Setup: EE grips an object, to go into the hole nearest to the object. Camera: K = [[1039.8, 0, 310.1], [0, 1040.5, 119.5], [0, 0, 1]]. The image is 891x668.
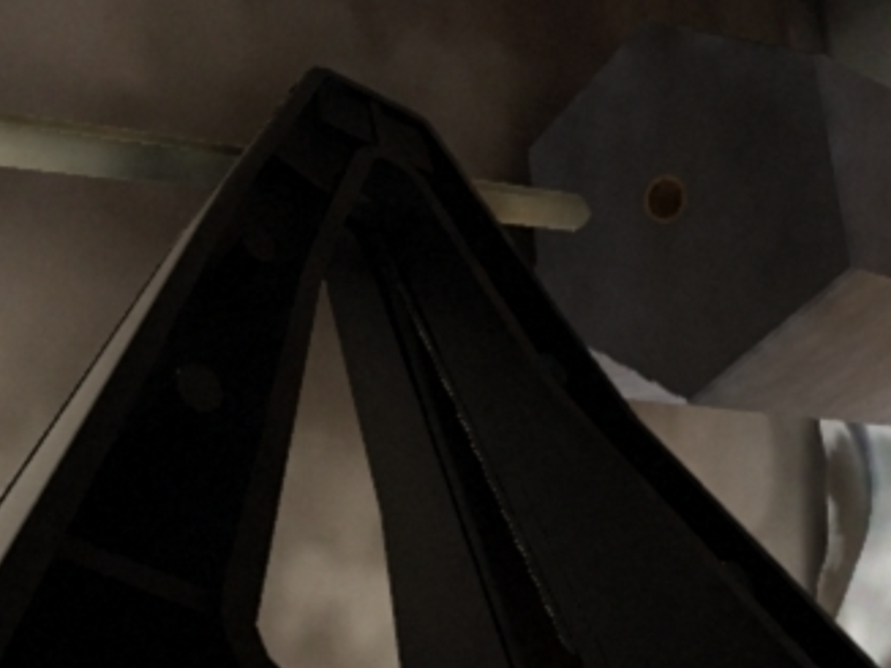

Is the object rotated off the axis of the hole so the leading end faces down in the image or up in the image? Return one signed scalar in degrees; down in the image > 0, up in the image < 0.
-5

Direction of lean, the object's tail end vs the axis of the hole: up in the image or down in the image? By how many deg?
5° down

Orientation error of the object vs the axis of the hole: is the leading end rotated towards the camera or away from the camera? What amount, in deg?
1° away

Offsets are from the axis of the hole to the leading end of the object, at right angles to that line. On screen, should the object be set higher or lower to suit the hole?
higher

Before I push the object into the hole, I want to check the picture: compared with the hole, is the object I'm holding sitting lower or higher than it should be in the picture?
lower
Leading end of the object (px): (590, 214)
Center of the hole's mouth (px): (664, 198)
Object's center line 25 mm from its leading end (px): (423, 192)
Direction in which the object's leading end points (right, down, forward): [0.80, 0.14, 0.58]
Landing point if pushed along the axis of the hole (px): (659, 232)
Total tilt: 5°
